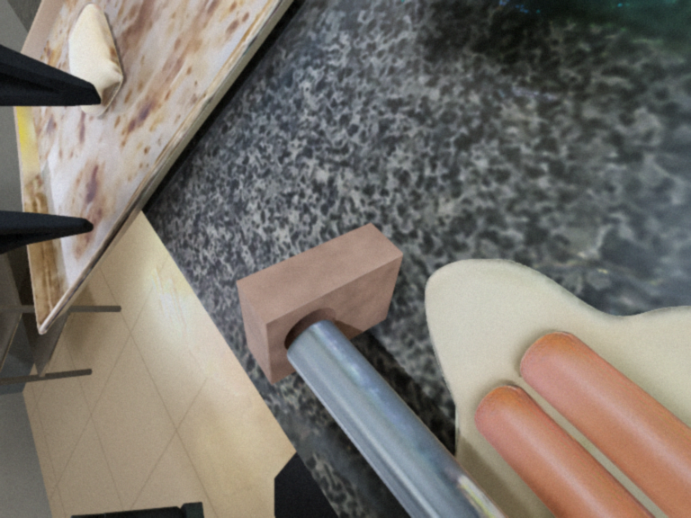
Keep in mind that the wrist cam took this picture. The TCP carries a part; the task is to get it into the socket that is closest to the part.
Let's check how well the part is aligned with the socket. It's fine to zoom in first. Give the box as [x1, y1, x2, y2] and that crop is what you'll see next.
[200, 208, 510, 518]
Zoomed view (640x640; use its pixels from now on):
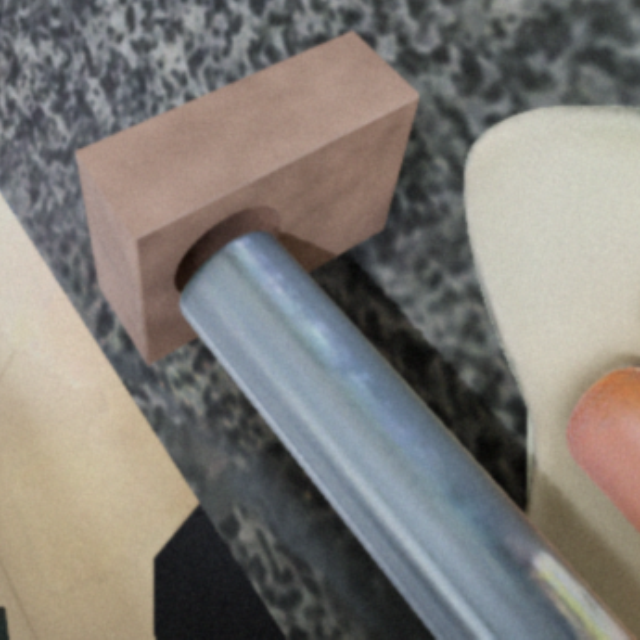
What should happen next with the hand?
Swing the part's back end 3.5 deg to the left and 4.0 deg nearer to the camera, pivoting on its leading end. Move the part 3 mm to the right. Then guide it straight in.
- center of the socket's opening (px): [229, 252]
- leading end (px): [226, 272]
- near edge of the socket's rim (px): [211, 227]
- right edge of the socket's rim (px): [279, 213]
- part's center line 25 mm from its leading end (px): [307, 368]
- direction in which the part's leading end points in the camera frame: [-0.64, -0.63, 0.45]
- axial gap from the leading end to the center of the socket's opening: 3 mm
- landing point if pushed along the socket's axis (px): [218, 260]
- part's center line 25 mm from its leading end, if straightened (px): [299, 371]
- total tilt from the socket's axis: 5.3 deg
